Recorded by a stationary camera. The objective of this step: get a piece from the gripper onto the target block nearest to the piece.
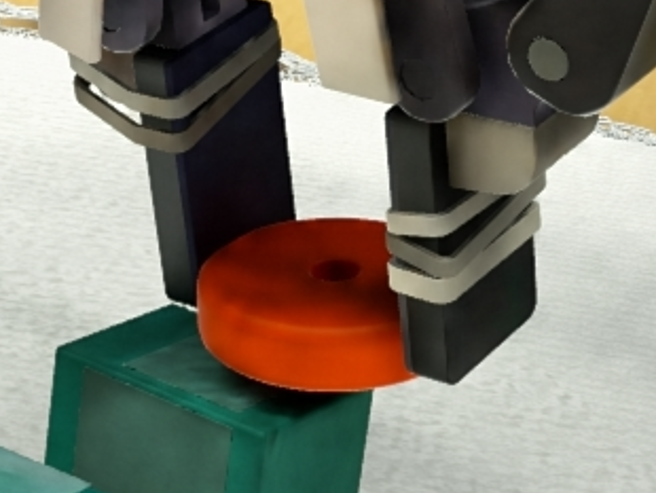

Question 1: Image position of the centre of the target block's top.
(217, 357)
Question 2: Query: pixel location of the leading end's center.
(335, 332)
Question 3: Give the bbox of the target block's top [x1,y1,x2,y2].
[55, 295, 378, 426]
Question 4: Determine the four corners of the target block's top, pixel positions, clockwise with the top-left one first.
(55, 340), (176, 295), (378, 373), (264, 426)
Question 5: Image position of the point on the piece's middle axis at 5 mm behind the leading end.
(335, 298)
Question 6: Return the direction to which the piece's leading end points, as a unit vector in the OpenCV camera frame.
[0.02, 0.92, 0.39]
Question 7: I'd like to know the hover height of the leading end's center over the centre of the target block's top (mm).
5.5
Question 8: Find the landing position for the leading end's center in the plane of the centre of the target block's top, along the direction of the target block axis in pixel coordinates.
(330, 370)
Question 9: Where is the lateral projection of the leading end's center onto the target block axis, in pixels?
(222, 319)
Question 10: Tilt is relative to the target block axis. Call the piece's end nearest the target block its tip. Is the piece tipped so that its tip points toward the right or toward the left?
Its tip points toward the right.
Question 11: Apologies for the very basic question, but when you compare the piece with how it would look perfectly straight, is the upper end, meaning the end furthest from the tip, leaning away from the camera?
No
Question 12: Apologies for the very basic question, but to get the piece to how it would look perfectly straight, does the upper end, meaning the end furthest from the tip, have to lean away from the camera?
Yes
